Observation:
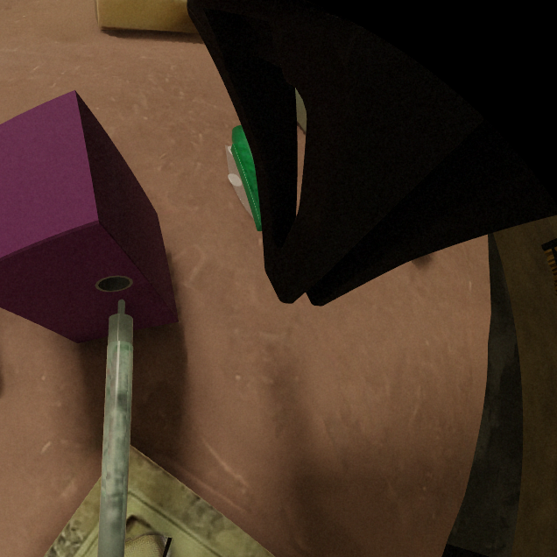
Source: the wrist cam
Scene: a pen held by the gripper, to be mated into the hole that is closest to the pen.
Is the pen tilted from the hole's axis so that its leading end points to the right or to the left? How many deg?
Right, 8°
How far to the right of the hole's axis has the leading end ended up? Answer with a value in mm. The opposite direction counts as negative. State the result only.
+1.6
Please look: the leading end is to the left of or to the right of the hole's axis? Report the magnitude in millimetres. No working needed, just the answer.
Right, 1.6 mm
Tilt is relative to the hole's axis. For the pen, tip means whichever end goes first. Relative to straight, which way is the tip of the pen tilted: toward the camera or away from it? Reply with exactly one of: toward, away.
away
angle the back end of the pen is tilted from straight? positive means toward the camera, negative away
+8°
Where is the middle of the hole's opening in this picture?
(114,284)
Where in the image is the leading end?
(121,299)
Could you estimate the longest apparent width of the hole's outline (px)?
32 px
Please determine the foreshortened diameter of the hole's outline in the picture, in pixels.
13 px
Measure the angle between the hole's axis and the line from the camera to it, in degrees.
64°
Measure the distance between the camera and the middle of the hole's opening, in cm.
12.8 cm
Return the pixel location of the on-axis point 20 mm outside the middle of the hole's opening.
(122,341)
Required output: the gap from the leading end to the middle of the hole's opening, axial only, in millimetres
6.0 mm
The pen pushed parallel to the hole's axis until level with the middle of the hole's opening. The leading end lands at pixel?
(119,283)
